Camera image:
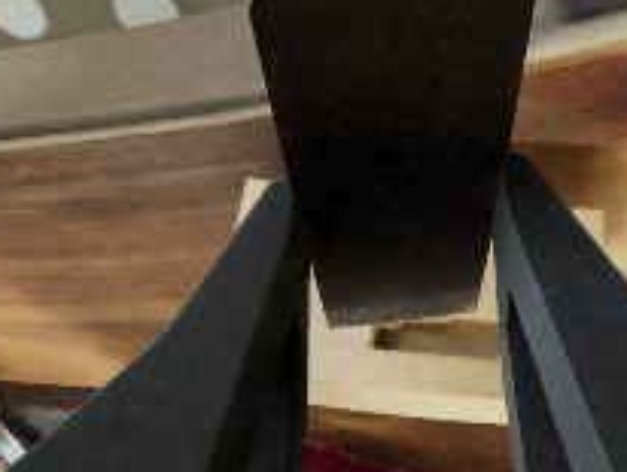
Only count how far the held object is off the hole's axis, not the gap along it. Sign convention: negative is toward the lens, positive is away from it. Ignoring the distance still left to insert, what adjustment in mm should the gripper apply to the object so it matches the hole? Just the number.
5.2
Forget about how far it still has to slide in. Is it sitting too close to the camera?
Yes
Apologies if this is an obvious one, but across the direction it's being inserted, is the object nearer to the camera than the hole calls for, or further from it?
nearer
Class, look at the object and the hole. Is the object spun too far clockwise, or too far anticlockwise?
anticlockwise
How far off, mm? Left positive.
5.1 mm
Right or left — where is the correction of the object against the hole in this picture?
Right
